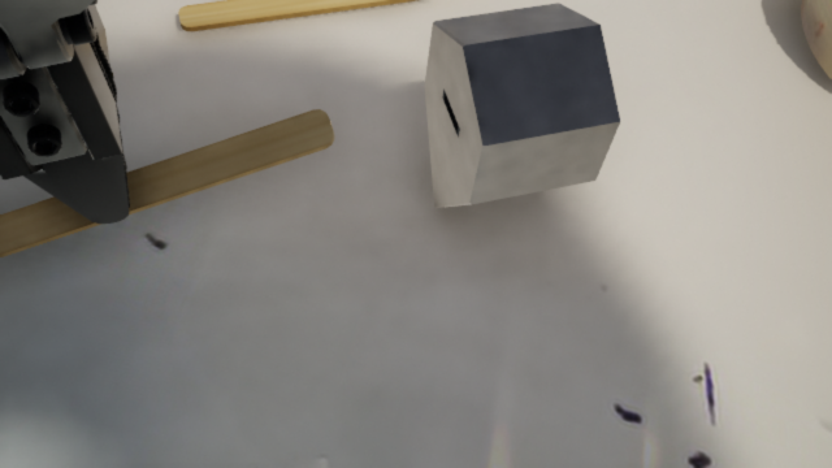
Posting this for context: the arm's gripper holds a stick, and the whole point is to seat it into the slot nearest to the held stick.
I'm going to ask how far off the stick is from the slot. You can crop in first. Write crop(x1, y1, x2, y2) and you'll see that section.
crop(150, 0, 500, 350)
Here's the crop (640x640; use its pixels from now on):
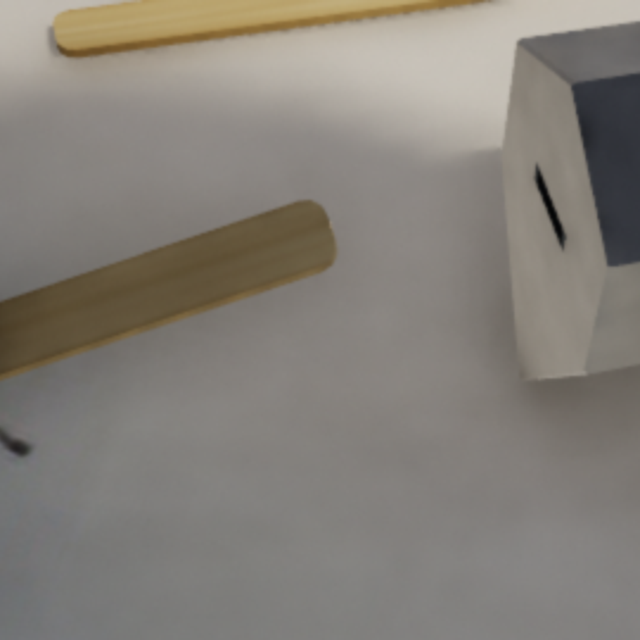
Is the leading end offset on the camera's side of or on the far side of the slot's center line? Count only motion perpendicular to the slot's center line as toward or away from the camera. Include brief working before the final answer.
Leading end at [331, 229], slot at [549, 206]
Gap along the axis ≈ 25.1 mm
Pushed straight in, it lands at [539, 194]
Its miss has a component of 8.7 px away from the camera
Scale that way ≈ 2.34 px/mm
Offset = 8.7 / 2.34 = 3.7 mm
Answer: Far side
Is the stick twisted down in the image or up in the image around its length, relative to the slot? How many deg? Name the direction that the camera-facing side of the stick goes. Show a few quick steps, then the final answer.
Across its leading end, its midline runs from [322, 198] to [341, 259]
Matched to the slot, that would run from [324, 203] to [340, 255]
So it's rolled about 14° down in the image
Answer: 14° down
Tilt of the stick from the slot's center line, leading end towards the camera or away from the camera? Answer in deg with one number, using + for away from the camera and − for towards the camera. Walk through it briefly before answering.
If it were straight, the stick would be seen about 81° from end-on
It's seen about 93° from end-on
Its tail end leans 93 - 81 = 12° away from the camera, so its leading end points towards the camera
Answer: -12
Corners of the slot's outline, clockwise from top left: [539, 170], [563, 230], [560, 243], [537, 183]
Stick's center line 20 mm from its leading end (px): [167, 284]
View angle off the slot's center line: 74°
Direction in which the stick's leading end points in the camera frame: [0.95, -0.32, 0.01]
